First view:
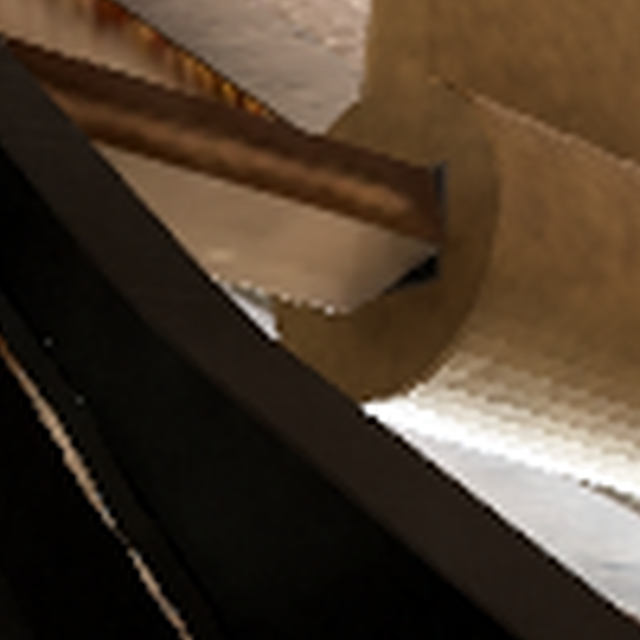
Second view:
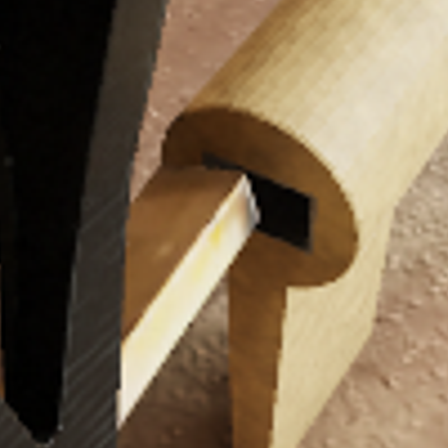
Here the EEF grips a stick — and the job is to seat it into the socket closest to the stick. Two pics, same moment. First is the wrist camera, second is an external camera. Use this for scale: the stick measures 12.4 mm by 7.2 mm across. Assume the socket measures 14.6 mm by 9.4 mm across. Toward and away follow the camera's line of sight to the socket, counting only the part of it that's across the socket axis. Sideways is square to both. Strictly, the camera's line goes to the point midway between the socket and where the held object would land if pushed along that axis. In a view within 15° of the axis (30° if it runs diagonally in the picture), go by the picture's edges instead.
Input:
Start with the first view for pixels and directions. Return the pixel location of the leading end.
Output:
(394, 244)
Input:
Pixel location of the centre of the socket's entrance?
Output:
(379, 236)
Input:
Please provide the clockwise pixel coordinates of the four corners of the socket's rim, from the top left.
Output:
(326, 198), (443, 166), (436, 277), (316, 304)
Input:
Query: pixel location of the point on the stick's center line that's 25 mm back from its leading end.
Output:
(138, 169)
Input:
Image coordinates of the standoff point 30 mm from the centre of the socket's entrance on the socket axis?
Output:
(94, 132)
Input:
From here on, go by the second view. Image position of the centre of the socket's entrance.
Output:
(257, 203)
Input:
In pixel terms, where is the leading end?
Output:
(212, 188)
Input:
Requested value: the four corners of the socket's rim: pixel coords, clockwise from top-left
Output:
(206, 153), (311, 197), (307, 251), (206, 208)
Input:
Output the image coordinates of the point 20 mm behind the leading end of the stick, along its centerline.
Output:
(138, 294)
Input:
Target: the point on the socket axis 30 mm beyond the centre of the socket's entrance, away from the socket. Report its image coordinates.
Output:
(131, 363)
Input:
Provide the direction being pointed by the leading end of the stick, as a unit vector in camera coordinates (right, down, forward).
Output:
[0.31, -0.72, 0.62]
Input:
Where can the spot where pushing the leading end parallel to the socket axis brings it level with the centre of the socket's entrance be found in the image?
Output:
(223, 175)
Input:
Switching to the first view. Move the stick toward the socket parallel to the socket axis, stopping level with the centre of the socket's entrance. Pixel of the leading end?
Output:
(418, 252)
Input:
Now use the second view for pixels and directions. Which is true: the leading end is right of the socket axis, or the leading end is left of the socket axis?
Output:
left
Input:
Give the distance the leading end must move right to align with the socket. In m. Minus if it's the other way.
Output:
0.005
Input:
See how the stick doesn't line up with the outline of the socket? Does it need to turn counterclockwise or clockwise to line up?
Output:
clockwise
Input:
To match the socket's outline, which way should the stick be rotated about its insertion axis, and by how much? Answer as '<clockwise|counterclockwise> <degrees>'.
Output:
clockwise 19
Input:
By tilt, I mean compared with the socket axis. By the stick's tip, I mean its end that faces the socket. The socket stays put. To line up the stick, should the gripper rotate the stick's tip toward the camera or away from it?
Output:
Rotate the tip 3° toward the camera.
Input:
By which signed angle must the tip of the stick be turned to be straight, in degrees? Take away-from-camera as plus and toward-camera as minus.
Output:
-3°
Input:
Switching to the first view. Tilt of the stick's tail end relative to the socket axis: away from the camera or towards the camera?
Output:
away
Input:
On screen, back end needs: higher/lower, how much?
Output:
Higher, 3°
